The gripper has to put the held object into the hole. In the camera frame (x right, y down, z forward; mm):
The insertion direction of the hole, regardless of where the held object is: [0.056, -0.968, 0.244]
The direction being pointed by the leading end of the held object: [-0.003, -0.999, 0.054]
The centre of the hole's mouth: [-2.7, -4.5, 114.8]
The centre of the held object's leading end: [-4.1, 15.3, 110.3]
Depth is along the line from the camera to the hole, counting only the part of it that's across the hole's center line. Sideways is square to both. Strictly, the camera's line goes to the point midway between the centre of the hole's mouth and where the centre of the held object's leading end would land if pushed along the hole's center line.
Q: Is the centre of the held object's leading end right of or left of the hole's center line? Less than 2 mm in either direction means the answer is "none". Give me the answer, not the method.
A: none
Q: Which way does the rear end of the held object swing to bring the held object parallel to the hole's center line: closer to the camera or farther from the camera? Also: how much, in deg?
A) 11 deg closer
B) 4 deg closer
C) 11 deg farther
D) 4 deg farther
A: A
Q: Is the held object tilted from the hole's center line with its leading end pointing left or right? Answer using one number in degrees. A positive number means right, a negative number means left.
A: -4
